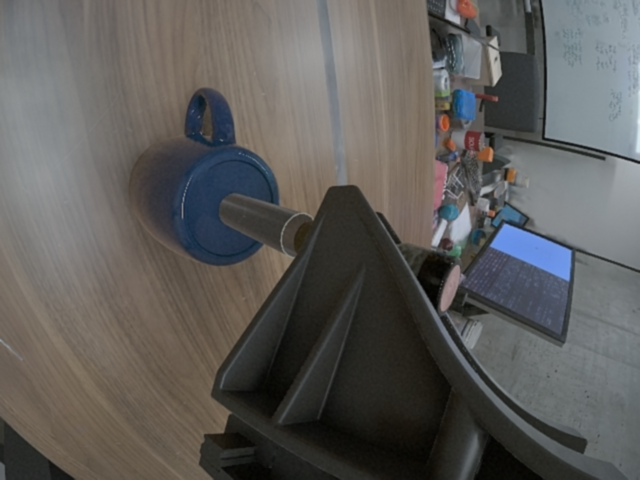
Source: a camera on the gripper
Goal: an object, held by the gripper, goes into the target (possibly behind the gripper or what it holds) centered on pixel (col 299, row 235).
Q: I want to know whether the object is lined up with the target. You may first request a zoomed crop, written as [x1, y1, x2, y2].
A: [250, 200, 350, 300]
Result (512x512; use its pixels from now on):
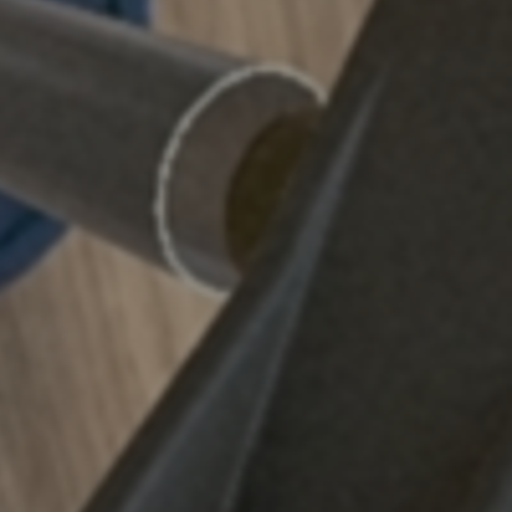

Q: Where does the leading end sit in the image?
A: (296, 202)

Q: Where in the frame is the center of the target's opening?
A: (254, 183)

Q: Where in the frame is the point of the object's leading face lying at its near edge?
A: (227, 175)

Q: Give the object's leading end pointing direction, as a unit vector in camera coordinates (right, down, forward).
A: [-0.71, -0.24, 0.66]

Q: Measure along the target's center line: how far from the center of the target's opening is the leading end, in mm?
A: 2.9 mm

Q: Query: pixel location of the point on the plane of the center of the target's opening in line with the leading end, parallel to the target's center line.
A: (272, 192)

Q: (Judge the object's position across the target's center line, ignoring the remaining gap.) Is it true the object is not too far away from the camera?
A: No

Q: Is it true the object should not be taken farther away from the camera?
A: Yes

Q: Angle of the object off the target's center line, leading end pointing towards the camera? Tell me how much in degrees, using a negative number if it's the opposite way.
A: 1

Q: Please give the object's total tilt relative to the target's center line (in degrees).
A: 2°
